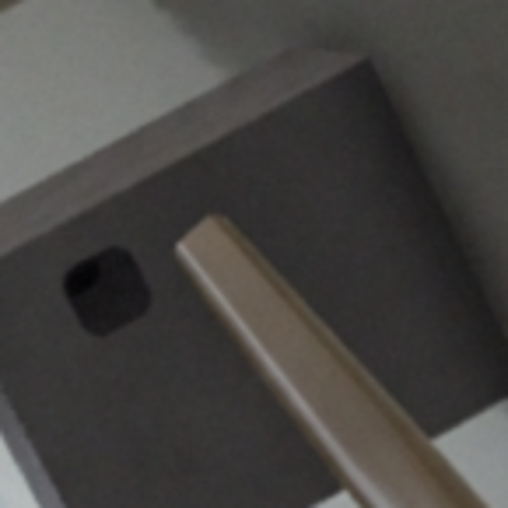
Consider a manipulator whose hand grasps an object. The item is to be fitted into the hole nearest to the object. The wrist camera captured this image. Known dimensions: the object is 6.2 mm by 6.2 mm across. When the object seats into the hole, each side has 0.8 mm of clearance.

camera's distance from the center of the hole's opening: 32.4 cm
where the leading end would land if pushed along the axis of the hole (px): (159, 230)
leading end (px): (213, 252)
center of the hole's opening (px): (107, 291)
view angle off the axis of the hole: 12.0°
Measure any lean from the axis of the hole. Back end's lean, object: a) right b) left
b
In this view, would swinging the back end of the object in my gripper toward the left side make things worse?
Yes
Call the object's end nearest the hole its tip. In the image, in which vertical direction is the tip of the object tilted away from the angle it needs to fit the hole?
Up
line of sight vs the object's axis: 11.8°
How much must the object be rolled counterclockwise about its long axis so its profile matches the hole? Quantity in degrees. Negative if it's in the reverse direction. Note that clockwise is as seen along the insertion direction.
-16.5
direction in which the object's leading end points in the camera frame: [-0.16, -0.24, 0.96]
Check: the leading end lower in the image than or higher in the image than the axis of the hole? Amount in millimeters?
higher, 6 mm
